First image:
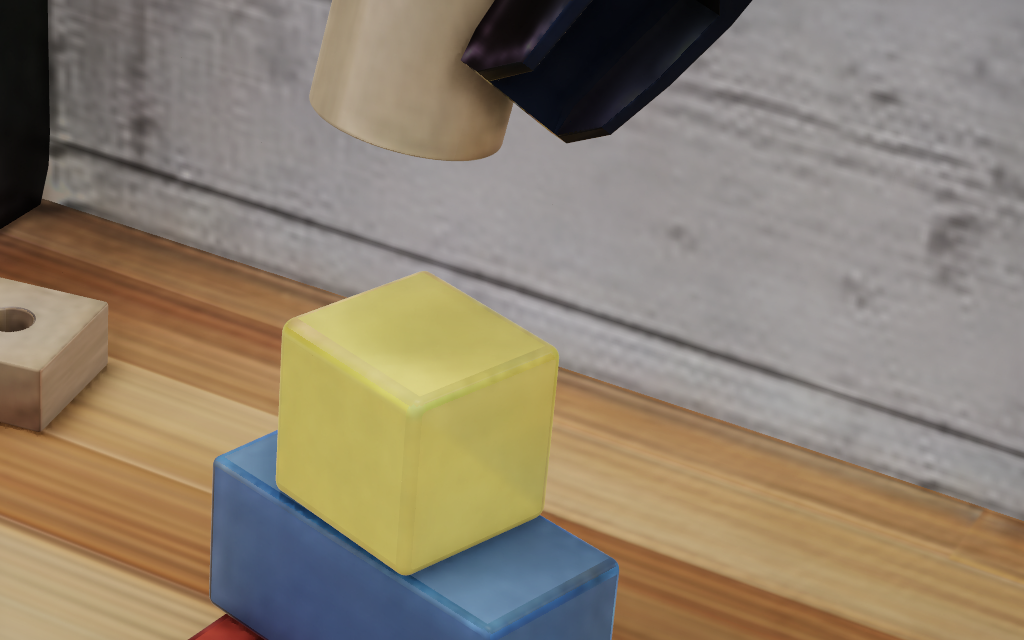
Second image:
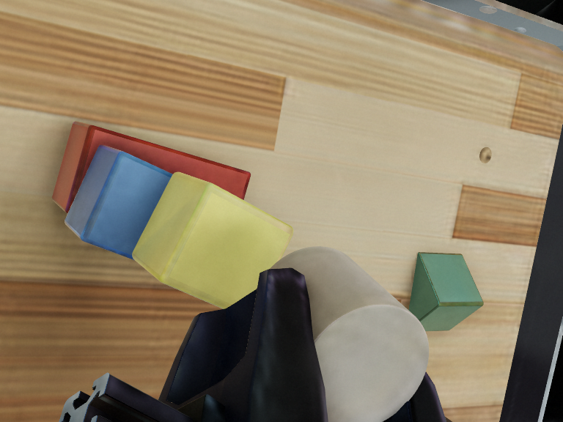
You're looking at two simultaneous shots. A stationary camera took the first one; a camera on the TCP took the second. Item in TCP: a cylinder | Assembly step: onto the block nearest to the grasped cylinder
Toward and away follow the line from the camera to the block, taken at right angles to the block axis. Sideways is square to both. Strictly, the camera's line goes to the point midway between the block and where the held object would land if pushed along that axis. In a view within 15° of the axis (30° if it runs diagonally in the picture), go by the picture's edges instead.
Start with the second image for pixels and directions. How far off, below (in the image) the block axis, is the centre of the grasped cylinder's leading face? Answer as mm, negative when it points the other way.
1
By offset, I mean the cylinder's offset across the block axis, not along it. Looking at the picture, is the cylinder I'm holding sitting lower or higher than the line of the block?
lower
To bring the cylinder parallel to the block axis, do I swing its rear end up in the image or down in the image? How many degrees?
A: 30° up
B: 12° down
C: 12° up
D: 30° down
C
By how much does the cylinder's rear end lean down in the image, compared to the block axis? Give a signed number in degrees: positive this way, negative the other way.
12
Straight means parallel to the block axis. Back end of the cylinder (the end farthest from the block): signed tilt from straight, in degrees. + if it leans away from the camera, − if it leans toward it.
-2°
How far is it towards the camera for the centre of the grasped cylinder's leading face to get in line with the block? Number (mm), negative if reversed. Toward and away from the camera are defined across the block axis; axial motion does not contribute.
8
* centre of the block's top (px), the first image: (421, 332)
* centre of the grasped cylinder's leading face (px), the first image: (405, 121)
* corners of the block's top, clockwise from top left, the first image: (279, 318), (426, 264), (563, 346), (415, 406)
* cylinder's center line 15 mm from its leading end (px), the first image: (430, 23)
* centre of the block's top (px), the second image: (232, 254)
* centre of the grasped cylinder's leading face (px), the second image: (308, 301)
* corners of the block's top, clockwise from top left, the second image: (210, 182), (297, 229), (252, 321), (159, 281)
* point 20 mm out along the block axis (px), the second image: (265, 273)
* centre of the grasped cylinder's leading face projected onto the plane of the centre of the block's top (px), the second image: (252, 269)
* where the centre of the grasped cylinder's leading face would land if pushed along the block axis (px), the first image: (393, 308)
